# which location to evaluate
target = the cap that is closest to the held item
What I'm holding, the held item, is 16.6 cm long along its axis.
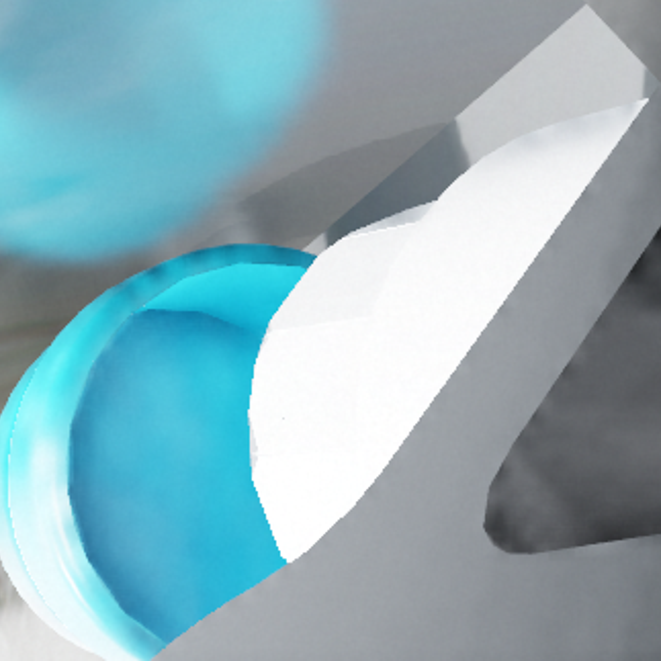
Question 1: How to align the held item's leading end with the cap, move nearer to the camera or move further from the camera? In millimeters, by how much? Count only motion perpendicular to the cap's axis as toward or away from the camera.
0 mm

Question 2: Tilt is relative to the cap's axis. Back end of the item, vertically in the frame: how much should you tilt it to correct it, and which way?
3°, up

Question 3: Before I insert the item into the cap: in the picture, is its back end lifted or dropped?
Dropped
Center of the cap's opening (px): (266, 461)
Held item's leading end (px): (451, 421)
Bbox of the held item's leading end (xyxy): [247, 207, 634, 642]
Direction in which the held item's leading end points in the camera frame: [-0.60, 0.15, 0.79]

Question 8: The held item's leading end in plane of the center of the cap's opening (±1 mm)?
No
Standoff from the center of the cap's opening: 35 mm
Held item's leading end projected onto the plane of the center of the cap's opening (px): (269, 458)
